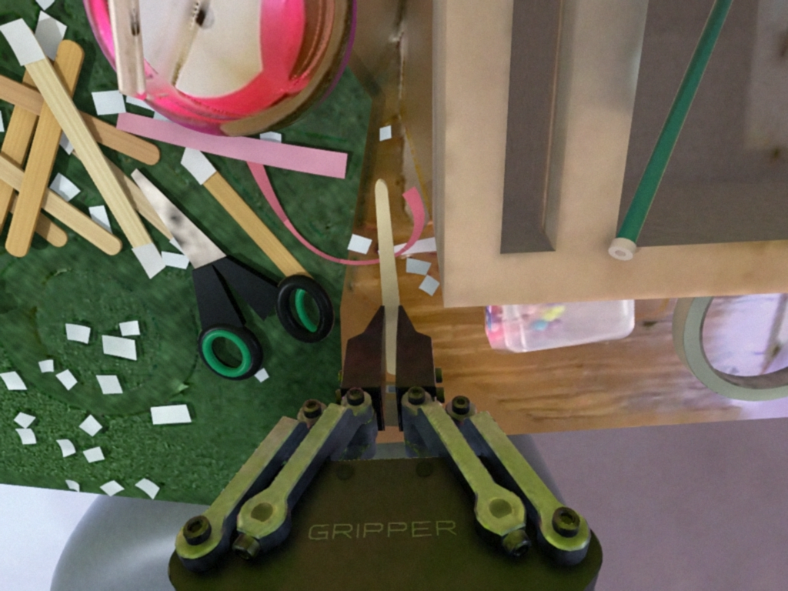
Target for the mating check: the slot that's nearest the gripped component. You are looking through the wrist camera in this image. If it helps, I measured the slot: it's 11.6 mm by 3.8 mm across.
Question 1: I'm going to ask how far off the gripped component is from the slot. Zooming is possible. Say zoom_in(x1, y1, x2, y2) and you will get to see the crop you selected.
zoom_in(340, 310, 440, 410)
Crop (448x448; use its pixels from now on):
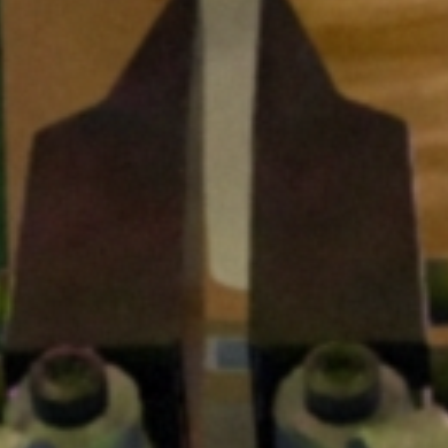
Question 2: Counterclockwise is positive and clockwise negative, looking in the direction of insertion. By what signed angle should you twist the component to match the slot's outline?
-5.7°
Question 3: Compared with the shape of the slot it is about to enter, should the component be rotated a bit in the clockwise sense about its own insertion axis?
Yes
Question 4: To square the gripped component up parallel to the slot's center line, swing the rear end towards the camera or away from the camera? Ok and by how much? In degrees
towards, 6.0°
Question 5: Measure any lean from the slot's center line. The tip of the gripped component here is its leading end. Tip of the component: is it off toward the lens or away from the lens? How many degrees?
Toward the lens, 6.0°
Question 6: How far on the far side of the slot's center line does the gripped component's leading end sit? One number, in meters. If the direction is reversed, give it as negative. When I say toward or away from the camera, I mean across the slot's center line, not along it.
+0.0019
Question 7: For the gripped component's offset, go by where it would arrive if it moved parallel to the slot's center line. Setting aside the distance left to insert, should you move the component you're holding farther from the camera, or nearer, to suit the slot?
Nearer
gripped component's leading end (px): [255, 284]
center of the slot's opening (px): [262, 355]
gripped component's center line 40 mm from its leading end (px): [235, 47]
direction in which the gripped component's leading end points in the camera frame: [0.05, 0.70, 0.72]
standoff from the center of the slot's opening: 0.0136 m
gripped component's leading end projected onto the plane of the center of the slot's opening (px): [260, 341]
